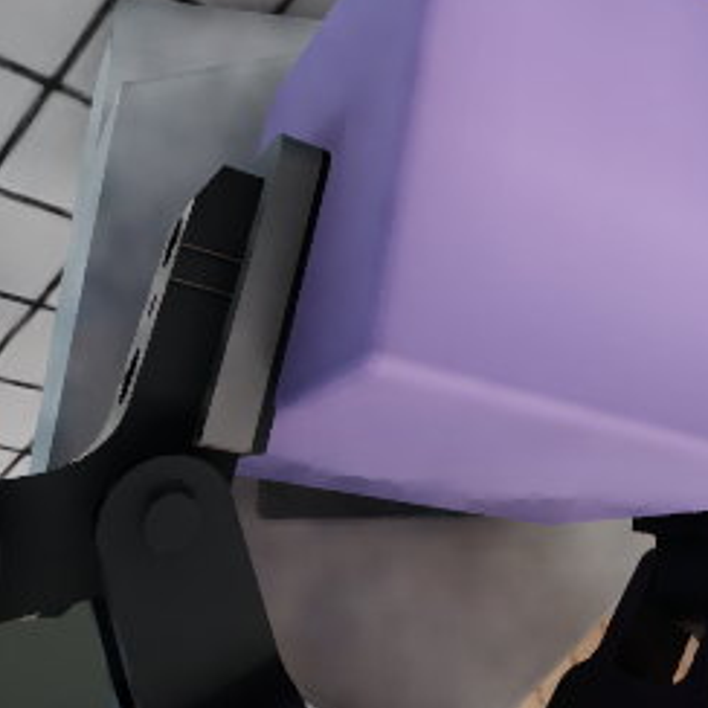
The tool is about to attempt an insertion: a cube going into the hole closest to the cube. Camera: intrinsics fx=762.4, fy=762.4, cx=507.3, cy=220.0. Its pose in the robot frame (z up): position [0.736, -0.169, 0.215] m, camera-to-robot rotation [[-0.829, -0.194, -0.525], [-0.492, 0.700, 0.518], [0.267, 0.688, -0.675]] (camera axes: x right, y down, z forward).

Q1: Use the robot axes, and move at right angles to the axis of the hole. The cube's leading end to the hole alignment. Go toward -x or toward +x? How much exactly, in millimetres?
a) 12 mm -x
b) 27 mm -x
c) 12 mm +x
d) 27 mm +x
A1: a
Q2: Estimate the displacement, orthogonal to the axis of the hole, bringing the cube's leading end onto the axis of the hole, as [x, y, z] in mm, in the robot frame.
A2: [-12.0, 0.6, 1.3]
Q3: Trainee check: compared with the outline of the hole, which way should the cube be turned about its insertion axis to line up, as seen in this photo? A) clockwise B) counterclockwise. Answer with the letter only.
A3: B
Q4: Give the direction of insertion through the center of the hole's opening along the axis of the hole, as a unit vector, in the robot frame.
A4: [0.00, 0.91, -0.42]
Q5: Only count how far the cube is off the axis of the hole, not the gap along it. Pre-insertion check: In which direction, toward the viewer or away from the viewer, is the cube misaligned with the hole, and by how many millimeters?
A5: Toward the viewer, 10 mm
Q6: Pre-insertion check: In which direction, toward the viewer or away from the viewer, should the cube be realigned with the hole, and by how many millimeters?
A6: Away from the viewer, 10 mm
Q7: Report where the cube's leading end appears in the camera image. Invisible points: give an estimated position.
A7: (410, 308)
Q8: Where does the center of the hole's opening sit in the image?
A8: (445, 332)
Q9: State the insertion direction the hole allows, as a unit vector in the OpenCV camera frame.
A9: [-0.56, 0.34, 0.75]
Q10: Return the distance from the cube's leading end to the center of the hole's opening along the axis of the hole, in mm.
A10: 8
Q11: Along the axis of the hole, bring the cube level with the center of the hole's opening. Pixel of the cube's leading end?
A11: (393, 318)
